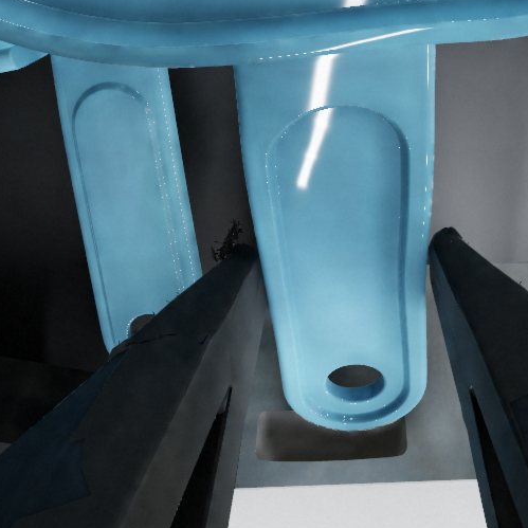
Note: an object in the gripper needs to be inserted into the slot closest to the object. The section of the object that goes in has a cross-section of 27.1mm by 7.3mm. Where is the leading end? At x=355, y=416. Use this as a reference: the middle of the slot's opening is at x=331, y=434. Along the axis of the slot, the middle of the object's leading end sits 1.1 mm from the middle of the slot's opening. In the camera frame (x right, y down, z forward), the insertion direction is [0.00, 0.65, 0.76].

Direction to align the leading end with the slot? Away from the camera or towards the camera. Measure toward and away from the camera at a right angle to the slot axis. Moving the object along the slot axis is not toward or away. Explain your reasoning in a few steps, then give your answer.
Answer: Leading end at x=355, y=416, slot at x=331, y=434
Gap along the axis ≈ 1.1 mm
Pushed straight in, it lands at x=355, y=418
Its miss has a component of 13.6 px away from the camera
Scale that way ≈ 5.27 px/mm
Offset = 13.6 / 5.27 = 2.6 mm
Answer: Towards
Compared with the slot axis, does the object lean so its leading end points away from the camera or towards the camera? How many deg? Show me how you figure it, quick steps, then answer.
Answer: If it were straight, the object would be seen about 17° from end-on
It's seen about 31° from end-on
Its back end leans 31 - 17 = 14° away from the camera, so its leading end points towards the camera
Answer: Towards, 14 degrees
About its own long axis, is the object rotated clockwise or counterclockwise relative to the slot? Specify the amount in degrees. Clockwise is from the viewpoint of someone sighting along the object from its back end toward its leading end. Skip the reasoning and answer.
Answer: Counterclockwise, 1 degree
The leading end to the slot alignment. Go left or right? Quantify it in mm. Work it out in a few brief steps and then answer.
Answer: Leading end at x=355, y=416, slot at x=331, y=434
Gap along the axis ≈ 1.1 mm
Pushed straight in, it lands at x=355, y=418
Its miss has a component of 25.1 px right
Scale that way ≈ 5.06 px/mm
Offset = 25.1 / 5.06 = 5.0 mm
Answer: Left, 5.0 mm
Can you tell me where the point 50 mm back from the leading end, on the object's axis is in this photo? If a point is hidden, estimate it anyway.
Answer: x=348, y=236
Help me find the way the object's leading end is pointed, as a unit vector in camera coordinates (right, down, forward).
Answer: [0.01, 0.81, 0.59]
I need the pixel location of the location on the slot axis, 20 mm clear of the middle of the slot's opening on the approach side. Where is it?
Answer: x=327, y=399
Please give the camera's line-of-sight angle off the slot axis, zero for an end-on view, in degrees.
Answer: 16 degrees
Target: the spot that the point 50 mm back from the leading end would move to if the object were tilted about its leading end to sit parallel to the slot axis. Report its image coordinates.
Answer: x=353, y=303
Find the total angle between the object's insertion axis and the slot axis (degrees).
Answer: 14 degrees
